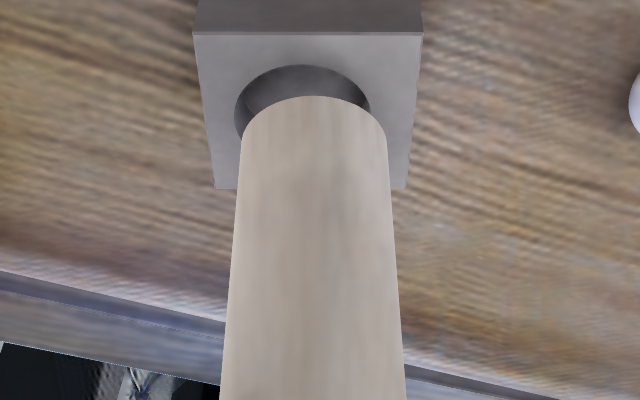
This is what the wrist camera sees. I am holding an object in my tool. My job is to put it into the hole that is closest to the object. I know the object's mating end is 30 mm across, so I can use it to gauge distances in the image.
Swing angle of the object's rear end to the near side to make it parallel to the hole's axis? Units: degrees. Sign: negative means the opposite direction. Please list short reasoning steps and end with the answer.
If it were straight, the object would be seen about 42° from end-on
It's seen about 47° from end-on
Its rear end leans 47 - 42 = 5° to the far side, so its leading end points to the near side
Answer: 5

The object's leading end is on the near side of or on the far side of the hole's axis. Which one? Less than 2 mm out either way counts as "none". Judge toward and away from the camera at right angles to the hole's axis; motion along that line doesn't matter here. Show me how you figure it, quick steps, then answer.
Leading end at (314, 148), hole at (302, 120)
Gap along the axis ≈ 15.5 mm
Pushed straight in, it lands at (314, 101)
Its miss has a component of 19.7 px to the near side
Scale that way ≈ 3.47 px/mm
Offset = 19.7 / 3.47 = 5.7 mm
Answer: Near side

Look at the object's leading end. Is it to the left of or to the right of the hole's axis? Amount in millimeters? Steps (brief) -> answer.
Leading end at (314, 148), hole at (302, 120)
Gap along the axis ≈ 15.5 mm
Pushed straight in, it lands at (314, 101)
Its miss has a component of 11.7 px right
Scale that way ≈ 4.48 px/mm
Offset = 11.7 / 4.48 = 2.6 mm
Answer: Right, 2.6 mm

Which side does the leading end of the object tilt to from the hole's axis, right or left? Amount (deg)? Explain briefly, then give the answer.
Leading end at (314, 148)
50 mm back along its center line: (311, 370)
If it were straight, that would be at (310, 358)
The difference has a component of 1.8 px right
At about 6.11 px/mm, that's 1.8 / 6.11 = 0.3 mm
Its rear end leans asin(0.3 / 50) = 0° that way
Answer: 0 degrees
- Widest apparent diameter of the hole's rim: 137 px
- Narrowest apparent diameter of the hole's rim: 105 px
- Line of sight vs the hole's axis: 40 degrees
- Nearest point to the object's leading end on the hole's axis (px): (301, 168)
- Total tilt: 5 degrees
